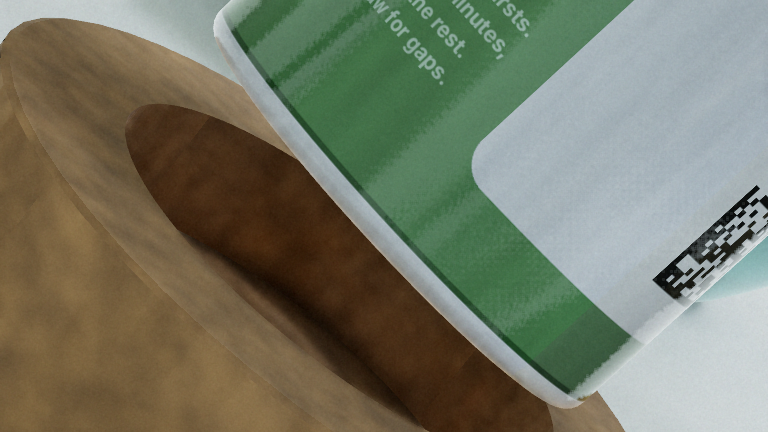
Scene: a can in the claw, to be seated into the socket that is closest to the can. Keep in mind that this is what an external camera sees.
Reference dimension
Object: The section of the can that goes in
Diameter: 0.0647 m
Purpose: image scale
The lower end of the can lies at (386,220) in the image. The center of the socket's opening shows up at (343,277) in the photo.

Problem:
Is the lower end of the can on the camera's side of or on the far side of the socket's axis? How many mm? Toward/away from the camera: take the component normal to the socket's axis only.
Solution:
Camera's side, 1.1 mm
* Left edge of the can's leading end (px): (208,27)
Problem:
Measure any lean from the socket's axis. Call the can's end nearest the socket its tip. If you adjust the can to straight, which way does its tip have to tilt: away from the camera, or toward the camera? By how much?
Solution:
Away from the camera, 9 degrees
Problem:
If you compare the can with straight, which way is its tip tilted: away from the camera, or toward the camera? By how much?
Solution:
Toward the camera, 9 degrees
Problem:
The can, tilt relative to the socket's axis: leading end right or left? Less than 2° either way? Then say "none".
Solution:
Left
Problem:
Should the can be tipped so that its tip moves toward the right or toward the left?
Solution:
Its tip should move toward the right.
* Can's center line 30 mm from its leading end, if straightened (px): (539,30)
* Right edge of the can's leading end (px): (564,412)
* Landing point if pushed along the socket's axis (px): (340,277)
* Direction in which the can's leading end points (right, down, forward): [-0.73, 0.67, 0.10]
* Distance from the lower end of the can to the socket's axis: 1.1 mm
